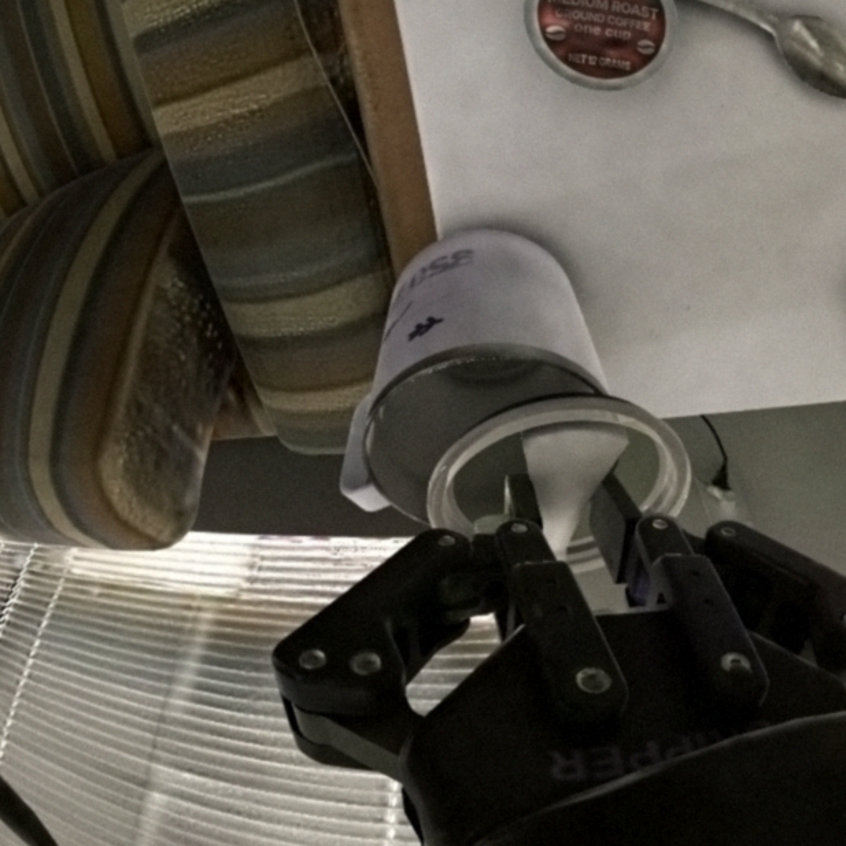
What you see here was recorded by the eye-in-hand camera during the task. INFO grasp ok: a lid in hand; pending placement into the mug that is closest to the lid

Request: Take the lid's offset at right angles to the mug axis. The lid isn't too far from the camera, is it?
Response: Yes, it is.
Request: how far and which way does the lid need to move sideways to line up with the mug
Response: 21.4 mm left
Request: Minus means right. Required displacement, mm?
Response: 21.4 mm
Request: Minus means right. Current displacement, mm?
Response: -21.4 mm
